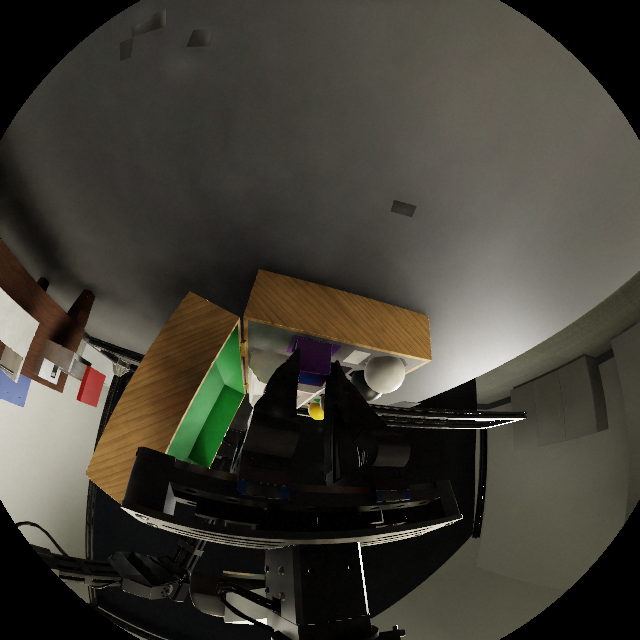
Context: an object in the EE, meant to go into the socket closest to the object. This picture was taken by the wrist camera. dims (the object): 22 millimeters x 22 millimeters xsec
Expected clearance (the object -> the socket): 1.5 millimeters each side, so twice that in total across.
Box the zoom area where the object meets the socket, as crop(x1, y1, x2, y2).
crop(240, 310, 340, 410)
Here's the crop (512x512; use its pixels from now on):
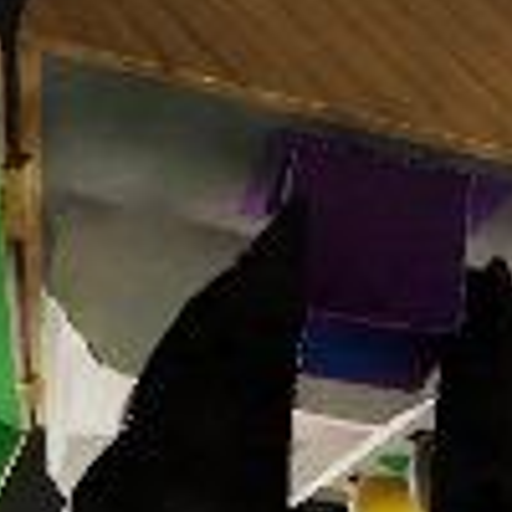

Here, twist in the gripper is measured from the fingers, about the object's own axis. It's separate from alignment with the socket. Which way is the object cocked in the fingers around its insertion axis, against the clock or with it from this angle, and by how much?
Against the clock, 11°

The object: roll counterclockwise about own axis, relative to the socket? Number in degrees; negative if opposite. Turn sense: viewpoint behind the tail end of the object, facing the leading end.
4

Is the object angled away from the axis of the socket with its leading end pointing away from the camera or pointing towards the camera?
Away

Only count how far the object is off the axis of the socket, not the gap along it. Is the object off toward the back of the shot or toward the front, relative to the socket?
Toward the front

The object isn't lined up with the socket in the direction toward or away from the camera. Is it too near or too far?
Too near
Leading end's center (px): (369, 195)
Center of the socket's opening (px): (369, 200)
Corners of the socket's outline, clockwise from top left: (295, 142), (488, 188), (432, 250), (261, 210)
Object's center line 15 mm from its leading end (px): (357, 301)
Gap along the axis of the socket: 2.0 mm
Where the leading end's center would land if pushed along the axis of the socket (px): (372, 181)
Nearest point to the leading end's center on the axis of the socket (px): (366, 214)
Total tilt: 5°
